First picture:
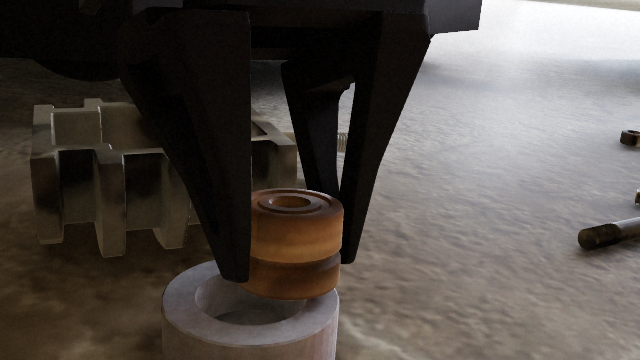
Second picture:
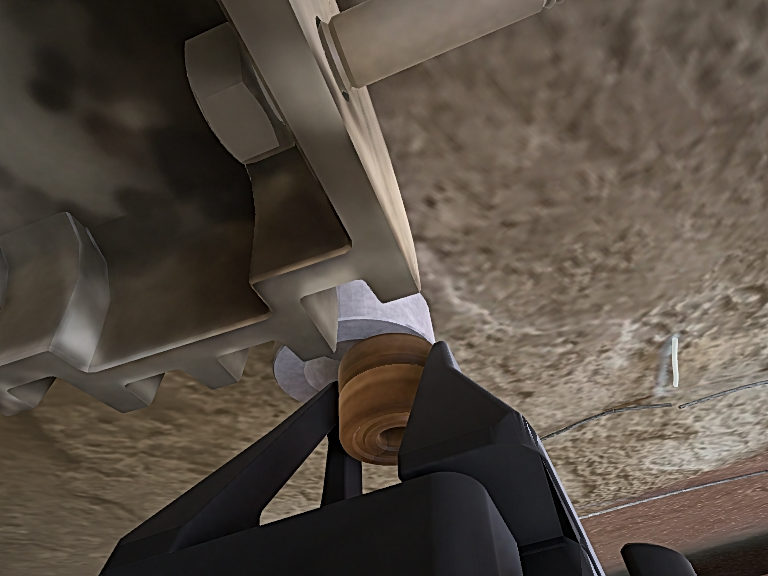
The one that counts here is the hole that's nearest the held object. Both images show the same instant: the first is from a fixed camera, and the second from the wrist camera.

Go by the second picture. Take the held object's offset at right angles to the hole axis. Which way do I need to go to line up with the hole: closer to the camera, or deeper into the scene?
Deeper into the scene.
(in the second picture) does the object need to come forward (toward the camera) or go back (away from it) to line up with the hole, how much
back, 5.3 mm
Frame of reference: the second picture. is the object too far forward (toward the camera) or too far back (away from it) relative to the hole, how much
too far forward, 5.3 mm
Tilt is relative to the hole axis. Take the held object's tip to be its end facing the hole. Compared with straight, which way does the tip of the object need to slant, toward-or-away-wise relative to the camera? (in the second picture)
Toward the camera
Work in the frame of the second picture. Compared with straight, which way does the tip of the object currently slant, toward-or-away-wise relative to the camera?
Away from the camera
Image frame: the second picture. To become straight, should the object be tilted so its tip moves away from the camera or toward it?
It should be tilted so its tip moves toward the camera.
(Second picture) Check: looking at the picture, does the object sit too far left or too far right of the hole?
Too far right
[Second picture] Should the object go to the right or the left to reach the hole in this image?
The left
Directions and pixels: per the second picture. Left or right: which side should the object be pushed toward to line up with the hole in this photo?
left
